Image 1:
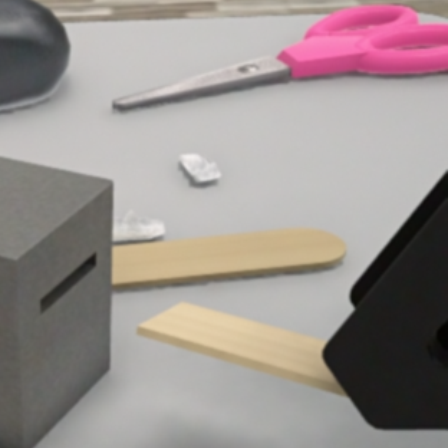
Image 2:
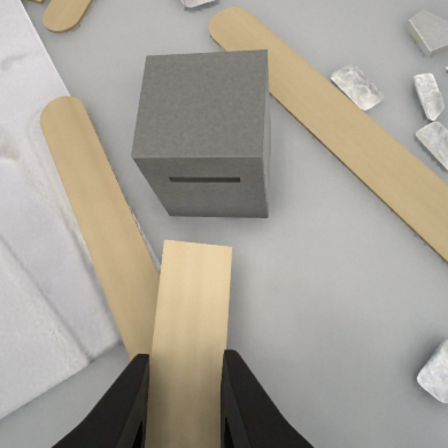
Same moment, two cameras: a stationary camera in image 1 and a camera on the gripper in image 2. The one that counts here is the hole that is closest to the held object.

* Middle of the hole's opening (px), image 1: (69, 282)
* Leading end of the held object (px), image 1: (160, 317)
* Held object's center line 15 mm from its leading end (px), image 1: (241, 340)
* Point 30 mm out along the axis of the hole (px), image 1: (221, 324)
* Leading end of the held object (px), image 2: (198, 244)
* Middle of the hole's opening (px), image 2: (204, 179)
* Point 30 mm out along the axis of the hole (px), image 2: (195, 281)
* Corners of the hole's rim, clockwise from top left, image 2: (168, 177), (239, 177), (240, 182), (171, 182)
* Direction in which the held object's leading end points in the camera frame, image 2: [0.08, -0.94, 0.34]
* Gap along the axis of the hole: 19 mm
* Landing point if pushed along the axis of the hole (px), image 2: (203, 182)
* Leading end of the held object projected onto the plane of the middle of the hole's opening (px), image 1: (67, 291)

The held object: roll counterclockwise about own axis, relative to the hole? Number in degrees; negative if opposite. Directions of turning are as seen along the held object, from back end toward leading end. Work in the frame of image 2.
-15.4

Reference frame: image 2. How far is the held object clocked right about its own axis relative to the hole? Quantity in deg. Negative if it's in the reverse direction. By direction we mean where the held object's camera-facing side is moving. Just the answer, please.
+15.4

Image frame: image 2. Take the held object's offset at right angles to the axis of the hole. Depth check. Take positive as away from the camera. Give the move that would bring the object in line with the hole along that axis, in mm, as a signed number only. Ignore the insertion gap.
-2

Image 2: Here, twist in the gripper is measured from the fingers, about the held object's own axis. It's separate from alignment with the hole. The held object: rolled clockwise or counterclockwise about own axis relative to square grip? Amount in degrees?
4.1° clockwise
